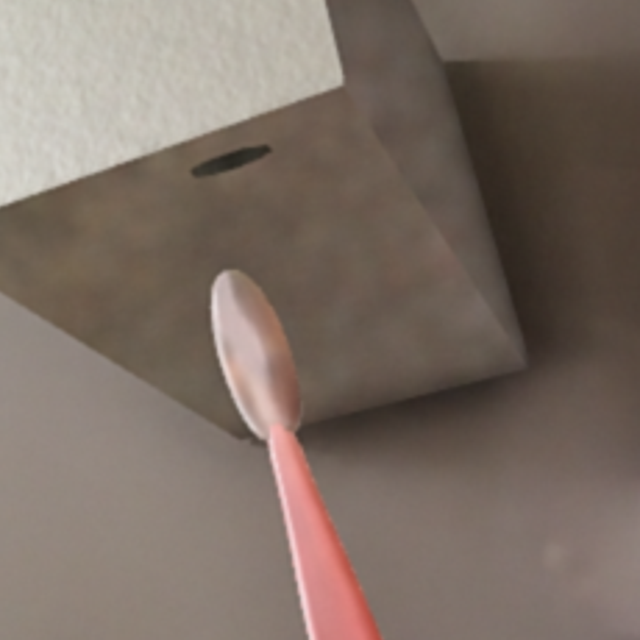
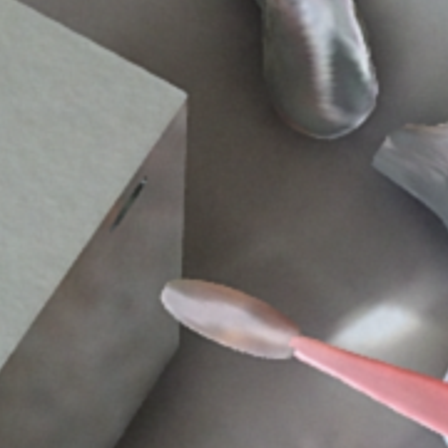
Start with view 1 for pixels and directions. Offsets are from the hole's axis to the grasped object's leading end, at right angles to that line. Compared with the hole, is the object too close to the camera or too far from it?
Too far
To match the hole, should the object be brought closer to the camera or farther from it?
Closer
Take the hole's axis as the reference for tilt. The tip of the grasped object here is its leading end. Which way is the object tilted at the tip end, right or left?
Left
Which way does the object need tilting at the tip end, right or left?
Right
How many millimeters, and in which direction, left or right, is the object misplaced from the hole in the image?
2 mm, left
